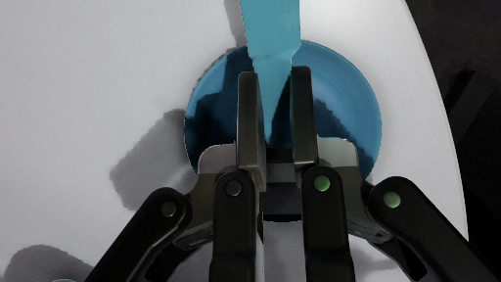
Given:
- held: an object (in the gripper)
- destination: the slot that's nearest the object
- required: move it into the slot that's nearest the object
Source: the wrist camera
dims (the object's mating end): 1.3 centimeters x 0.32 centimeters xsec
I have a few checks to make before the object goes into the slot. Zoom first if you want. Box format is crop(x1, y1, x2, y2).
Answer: crop(220, 50, 360, 190)
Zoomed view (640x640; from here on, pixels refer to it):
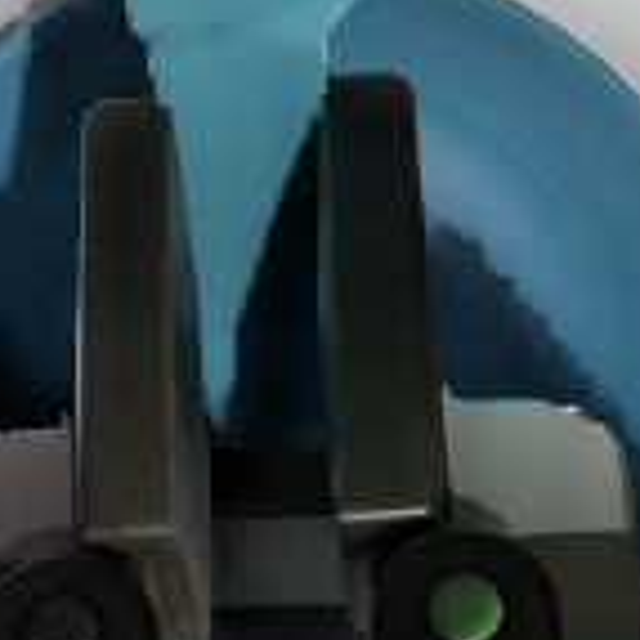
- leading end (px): [284, 441]
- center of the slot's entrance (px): [284, 480]
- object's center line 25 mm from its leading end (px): [264, 279]
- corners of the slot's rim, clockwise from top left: [192, 448], [378, 440], [380, 514], [189, 521]
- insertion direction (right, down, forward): [0.14, 0.61, 0.78]
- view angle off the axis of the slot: 36°
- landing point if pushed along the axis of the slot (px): [292, 505]
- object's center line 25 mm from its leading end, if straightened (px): [261, 265]

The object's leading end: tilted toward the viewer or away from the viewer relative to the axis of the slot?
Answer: away

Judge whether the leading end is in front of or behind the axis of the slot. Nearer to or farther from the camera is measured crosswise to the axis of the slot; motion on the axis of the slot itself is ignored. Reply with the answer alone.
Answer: in front

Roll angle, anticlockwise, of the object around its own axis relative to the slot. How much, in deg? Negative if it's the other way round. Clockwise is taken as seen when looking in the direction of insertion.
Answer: -1

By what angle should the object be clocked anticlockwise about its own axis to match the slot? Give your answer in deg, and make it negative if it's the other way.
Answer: 1
